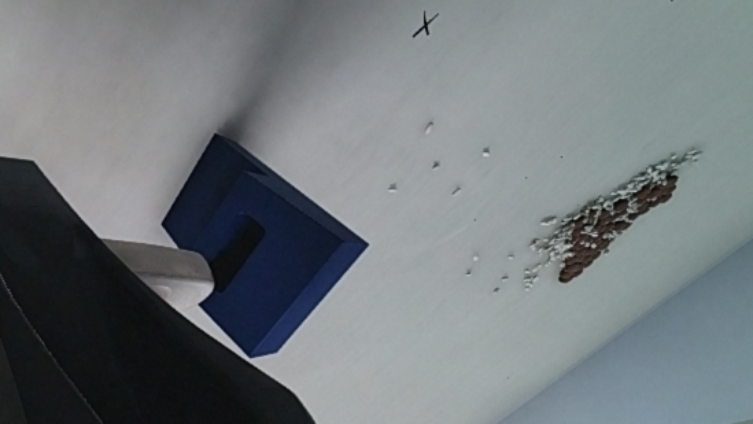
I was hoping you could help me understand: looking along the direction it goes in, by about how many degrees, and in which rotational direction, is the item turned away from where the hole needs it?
20° clockwise
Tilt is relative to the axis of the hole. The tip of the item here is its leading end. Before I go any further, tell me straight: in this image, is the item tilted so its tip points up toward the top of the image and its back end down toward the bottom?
No
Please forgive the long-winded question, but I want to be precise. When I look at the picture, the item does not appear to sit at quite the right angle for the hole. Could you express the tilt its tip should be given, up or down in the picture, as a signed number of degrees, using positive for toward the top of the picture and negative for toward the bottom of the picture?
+5°
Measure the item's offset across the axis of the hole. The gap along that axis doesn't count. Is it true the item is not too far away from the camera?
No
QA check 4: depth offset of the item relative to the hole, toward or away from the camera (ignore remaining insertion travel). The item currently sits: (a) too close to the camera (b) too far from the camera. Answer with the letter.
b
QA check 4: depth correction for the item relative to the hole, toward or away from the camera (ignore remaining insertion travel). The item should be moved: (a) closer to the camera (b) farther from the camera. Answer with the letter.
a
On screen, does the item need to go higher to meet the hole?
Yes
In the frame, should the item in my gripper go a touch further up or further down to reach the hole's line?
up
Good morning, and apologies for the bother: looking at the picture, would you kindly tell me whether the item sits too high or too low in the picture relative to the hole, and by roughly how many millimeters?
Too low, by 11 mm
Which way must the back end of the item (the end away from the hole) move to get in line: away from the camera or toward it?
Toward it
